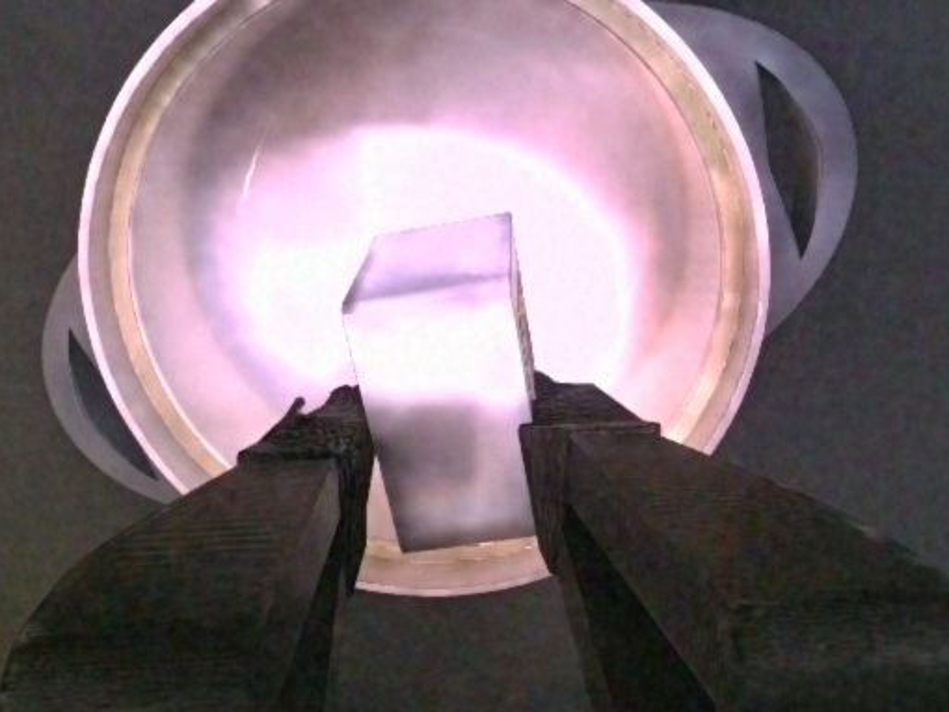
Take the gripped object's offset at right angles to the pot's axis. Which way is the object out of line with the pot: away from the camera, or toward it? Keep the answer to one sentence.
It is out of line away from the camera.
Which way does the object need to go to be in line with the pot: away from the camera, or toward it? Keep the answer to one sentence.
It needs to go toward the camera.
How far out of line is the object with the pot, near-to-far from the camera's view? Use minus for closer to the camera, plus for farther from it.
+1.2 mm
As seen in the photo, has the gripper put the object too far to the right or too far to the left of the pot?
It has put it too far to the right.
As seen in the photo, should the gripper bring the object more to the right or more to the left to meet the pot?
It should bring it more to the left.
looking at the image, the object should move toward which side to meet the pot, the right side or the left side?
the left side
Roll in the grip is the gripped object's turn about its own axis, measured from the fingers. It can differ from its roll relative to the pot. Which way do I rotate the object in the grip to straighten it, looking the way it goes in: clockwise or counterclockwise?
clockwise
